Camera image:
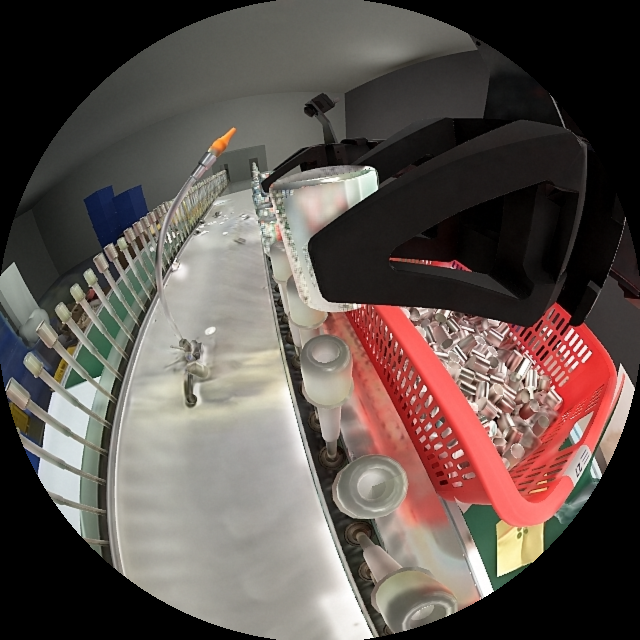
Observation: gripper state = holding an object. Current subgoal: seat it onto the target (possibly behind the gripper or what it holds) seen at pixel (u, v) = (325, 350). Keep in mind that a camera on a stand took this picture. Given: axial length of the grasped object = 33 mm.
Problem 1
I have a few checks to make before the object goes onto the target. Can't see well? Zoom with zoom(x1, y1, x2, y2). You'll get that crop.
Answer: zoom(160, 50, 510, 400)
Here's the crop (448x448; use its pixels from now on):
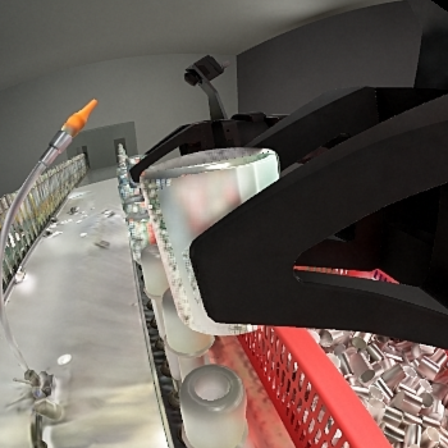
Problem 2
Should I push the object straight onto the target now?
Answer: No. Tilt the object's top 8 degrees right, pivoting on its lower end. Shift the object 5.1 mm left and 3.2 mm to the near side. Then guide it straight on.
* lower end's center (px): (231, 299)
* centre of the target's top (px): (212, 384)
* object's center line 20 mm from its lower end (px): (217, 216)
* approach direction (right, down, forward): [0.04, 0.72, 0.69]
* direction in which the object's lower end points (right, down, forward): [0.18, 0.73, 0.66]
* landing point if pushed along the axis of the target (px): (229, 376)
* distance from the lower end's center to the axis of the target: 6.0 mm
